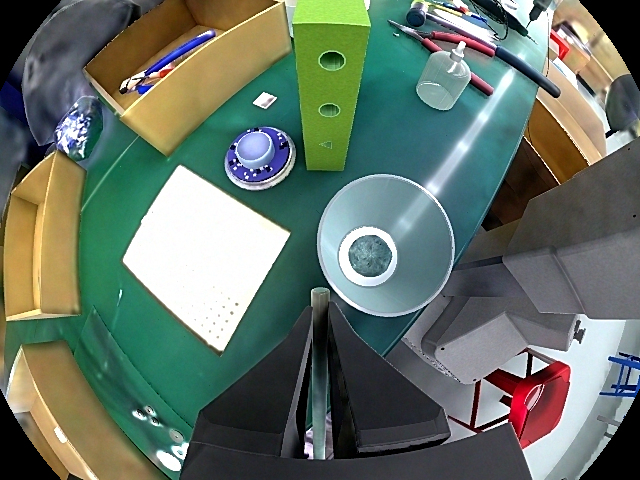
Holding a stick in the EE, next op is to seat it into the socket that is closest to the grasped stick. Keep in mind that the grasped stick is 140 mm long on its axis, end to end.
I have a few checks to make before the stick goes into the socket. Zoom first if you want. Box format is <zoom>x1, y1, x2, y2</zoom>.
<zoom>90, 50, 470, 430</zoom>
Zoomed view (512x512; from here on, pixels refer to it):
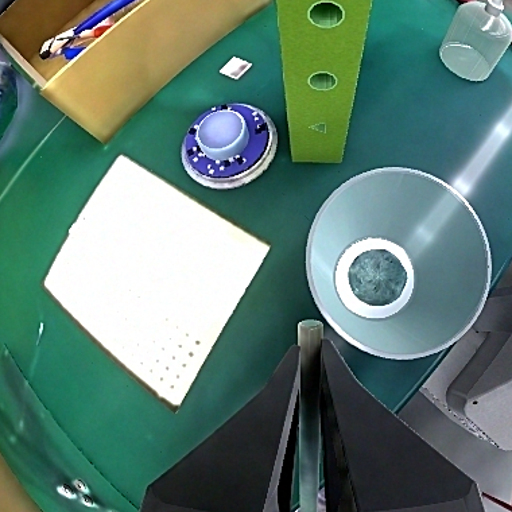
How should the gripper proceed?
Swing the stick's tail end 19 degrees toward the viewer, pivoting on its leading end. Move the stick 3 mm to the right and 5 mm toward the viewer. Then push it straight in.
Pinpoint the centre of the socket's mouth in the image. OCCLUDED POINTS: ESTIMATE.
(322, 81)
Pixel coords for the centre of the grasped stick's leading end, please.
(310, 322)
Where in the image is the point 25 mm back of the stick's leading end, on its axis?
(310, 387)
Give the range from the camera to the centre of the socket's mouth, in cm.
14.1 cm
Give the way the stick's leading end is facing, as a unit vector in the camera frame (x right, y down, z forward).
[0.01, -0.99, -0.14]
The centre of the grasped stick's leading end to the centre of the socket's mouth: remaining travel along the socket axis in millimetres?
95 mm
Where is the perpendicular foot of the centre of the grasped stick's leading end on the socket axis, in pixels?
(319, 323)
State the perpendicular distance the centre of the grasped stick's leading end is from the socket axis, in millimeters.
6 mm
